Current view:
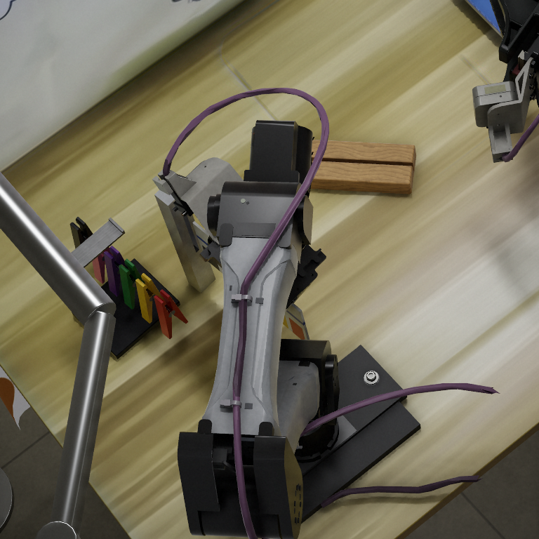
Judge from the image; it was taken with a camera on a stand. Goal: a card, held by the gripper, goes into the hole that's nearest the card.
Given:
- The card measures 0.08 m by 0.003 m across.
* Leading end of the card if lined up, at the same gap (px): (195, 236)
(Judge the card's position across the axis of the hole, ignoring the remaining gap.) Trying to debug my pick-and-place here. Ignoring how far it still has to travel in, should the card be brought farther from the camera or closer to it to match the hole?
Closer
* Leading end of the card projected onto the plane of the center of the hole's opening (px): (195, 236)
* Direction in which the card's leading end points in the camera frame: [-0.71, -0.58, 0.40]
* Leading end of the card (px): (199, 240)
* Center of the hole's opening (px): (191, 232)
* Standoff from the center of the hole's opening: 6 mm
